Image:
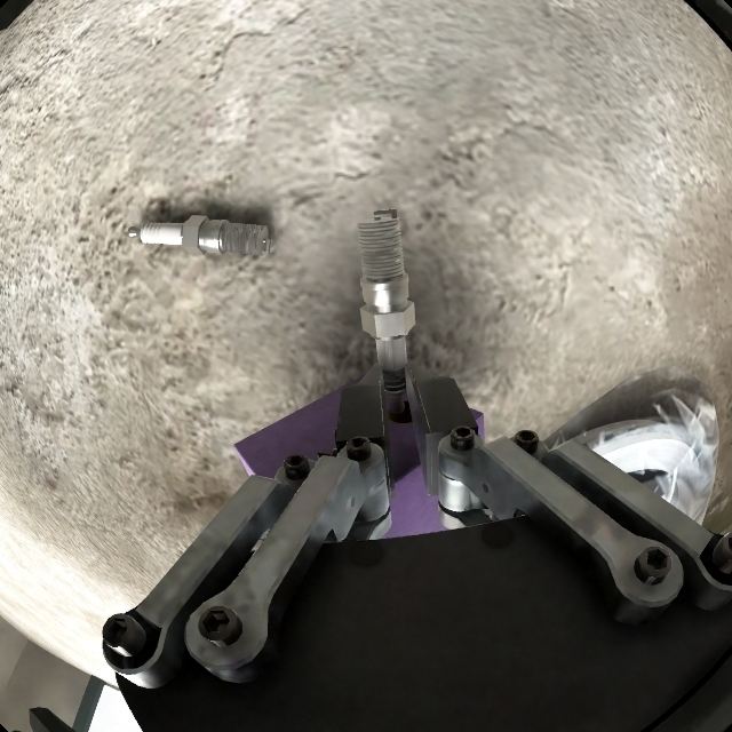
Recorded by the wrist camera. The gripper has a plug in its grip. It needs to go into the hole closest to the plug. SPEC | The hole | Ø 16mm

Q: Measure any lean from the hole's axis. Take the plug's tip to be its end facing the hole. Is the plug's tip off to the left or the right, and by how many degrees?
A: The left, 5.2°
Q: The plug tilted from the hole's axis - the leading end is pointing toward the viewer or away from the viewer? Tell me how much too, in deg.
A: away, 5.0°
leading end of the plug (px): [397, 409]
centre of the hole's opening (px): [407, 411]
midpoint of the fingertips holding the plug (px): [392, 366]
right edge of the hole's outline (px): [427, 407]
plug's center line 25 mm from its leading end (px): [391, 354]
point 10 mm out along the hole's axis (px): [403, 390]
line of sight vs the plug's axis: 52.9°
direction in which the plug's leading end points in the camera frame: [0.12, 0.86, 0.49]
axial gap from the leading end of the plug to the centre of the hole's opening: 1.4 mm
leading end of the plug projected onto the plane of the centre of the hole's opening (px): [397, 412]
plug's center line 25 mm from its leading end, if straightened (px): [385, 353]
